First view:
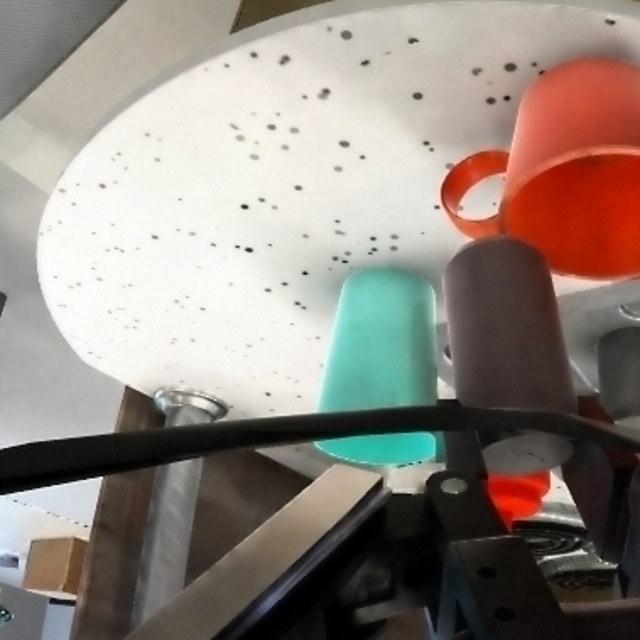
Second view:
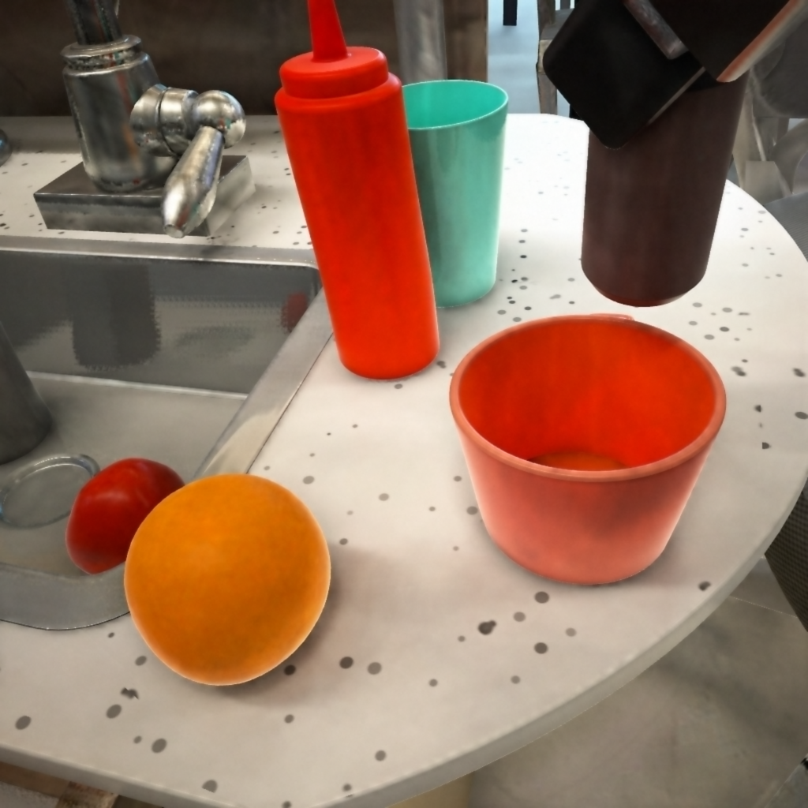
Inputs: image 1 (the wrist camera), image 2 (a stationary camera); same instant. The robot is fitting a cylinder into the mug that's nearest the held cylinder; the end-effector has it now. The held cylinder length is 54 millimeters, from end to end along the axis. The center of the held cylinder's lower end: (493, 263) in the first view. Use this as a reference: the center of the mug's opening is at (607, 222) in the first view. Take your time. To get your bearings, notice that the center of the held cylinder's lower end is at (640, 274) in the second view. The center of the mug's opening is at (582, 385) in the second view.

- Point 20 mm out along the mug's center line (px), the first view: (614, 286)
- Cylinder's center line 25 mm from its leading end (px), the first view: (507, 345)
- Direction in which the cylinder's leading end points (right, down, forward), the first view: [-0.03, -0.87, 0.50]
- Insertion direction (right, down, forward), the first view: [0.09, -0.91, 0.41]
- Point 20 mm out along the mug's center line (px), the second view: (587, 307)
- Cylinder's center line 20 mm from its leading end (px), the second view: (651, 199)
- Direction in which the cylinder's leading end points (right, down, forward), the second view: [0.12, 0.67, 0.74]
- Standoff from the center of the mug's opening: 11.9 mm
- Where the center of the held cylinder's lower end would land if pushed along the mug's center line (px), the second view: (635, 318)
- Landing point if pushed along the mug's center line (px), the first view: (493, 227)
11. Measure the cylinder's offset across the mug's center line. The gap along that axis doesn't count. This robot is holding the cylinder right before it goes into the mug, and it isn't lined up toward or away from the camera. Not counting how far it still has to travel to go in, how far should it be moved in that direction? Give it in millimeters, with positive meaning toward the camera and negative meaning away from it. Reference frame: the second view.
+28.4 mm
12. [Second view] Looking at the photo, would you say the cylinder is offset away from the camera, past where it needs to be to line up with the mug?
Yes
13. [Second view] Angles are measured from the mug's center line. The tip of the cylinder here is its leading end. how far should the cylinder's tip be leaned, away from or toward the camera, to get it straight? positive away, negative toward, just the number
-9°
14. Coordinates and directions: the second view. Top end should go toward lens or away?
away
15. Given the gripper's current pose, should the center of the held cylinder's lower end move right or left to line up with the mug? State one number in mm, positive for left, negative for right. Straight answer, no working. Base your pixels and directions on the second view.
10.3
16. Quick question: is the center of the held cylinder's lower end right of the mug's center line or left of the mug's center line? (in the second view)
Right
